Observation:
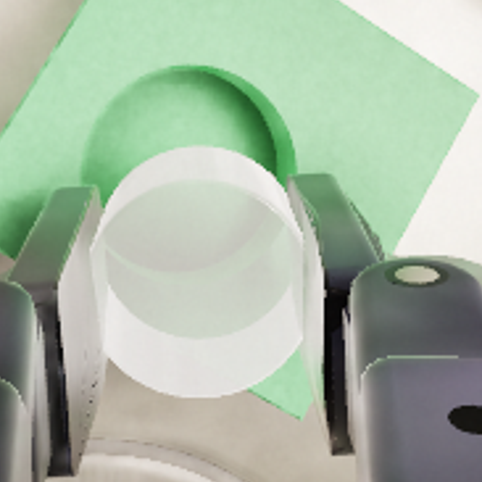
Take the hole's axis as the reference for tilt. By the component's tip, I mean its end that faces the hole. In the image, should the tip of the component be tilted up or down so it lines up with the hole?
down
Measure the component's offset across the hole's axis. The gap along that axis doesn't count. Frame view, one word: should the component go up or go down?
up
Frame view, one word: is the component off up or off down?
down
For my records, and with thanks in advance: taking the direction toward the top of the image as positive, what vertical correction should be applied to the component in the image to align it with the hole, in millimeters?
+9.8 mm
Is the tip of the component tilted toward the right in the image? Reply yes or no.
yes
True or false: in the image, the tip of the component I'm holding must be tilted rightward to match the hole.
False
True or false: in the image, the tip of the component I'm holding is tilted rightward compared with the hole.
True
